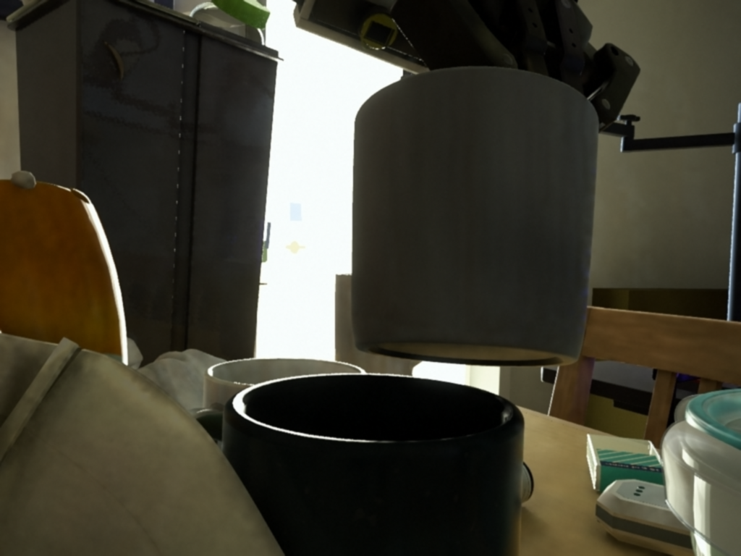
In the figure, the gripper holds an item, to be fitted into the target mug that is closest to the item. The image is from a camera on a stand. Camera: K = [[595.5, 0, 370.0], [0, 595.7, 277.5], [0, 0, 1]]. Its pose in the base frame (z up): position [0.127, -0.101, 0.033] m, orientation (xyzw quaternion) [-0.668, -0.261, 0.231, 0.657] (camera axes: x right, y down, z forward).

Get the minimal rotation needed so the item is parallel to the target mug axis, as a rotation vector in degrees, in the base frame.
[12, 7, 0]
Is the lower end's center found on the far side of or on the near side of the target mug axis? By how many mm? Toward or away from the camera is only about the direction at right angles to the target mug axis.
Far side, 14.5 mm
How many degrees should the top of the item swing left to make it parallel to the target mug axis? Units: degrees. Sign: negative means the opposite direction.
1
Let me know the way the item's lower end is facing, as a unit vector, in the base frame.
[0.13, -0.21, -0.97]
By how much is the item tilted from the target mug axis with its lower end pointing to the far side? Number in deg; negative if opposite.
-14
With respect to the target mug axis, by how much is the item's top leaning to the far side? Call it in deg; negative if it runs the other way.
14
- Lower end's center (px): (463, 356)
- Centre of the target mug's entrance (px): (373, 400)
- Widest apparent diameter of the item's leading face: 225 px
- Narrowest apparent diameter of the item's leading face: 21 px
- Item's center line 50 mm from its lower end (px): (469, 217)
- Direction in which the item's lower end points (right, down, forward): [-0.08, 0.97, -0.21]
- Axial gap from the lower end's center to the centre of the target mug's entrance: 13.6 mm
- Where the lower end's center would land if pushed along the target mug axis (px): (461, 395)
